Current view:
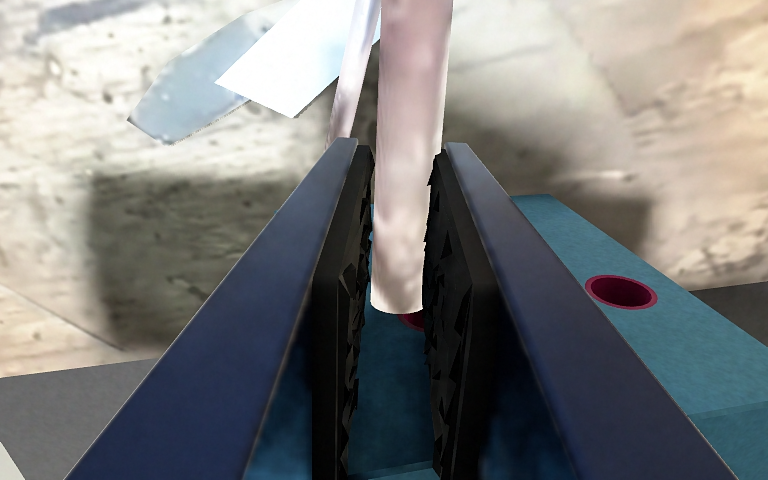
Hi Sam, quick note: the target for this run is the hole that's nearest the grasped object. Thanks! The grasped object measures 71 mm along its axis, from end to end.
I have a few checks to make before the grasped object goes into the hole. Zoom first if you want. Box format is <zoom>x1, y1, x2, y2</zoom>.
<zoom>280, 20, 610, 350</zoom>
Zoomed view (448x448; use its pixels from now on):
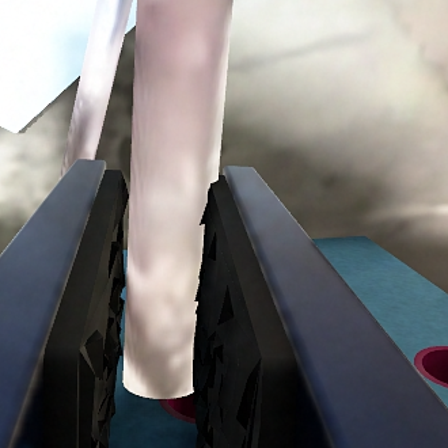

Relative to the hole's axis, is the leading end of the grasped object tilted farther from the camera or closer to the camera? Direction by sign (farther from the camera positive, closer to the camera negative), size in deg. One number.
-4

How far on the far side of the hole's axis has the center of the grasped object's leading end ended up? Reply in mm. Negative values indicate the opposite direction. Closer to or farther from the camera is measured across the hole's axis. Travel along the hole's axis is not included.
-1

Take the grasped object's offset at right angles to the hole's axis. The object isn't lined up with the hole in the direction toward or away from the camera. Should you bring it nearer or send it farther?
Farther
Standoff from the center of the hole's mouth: 2 mm
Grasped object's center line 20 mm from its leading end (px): (171, 234)
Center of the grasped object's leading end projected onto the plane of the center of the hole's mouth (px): (161, 396)
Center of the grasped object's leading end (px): (162, 381)
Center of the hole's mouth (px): (209, 397)
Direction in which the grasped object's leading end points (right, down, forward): [-0.04, 0.93, 0.37]
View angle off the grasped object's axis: 62°
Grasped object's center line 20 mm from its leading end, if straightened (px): (169, 238)
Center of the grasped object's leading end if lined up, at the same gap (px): (211, 381)
